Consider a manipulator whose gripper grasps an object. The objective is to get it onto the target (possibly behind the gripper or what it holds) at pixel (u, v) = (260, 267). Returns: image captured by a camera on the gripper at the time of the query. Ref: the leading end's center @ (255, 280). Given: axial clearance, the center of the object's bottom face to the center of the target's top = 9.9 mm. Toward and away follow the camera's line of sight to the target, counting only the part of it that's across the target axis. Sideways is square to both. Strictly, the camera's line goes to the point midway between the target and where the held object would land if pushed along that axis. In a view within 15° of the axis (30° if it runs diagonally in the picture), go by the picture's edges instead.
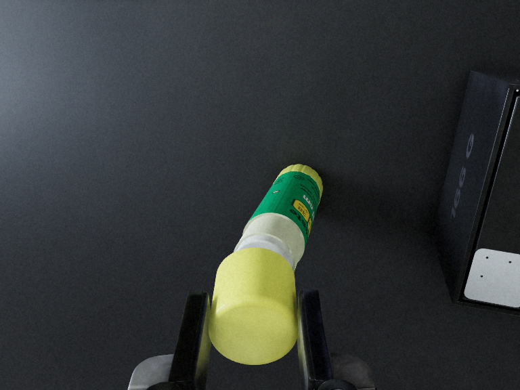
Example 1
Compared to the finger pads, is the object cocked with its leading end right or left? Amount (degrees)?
0°
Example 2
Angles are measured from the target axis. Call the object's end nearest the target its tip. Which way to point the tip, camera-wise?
Away from the camera.
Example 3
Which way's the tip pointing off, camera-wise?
Toward the camera.
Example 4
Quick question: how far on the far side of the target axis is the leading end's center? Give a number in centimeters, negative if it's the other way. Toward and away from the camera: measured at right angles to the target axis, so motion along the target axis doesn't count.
+0.01
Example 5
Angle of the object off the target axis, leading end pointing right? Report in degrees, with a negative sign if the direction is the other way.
-14
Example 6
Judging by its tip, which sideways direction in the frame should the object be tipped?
Right
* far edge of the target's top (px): (249, 291)
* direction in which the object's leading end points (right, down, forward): [0.02, -0.46, 0.89]
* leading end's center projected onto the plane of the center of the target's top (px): (261, 268)
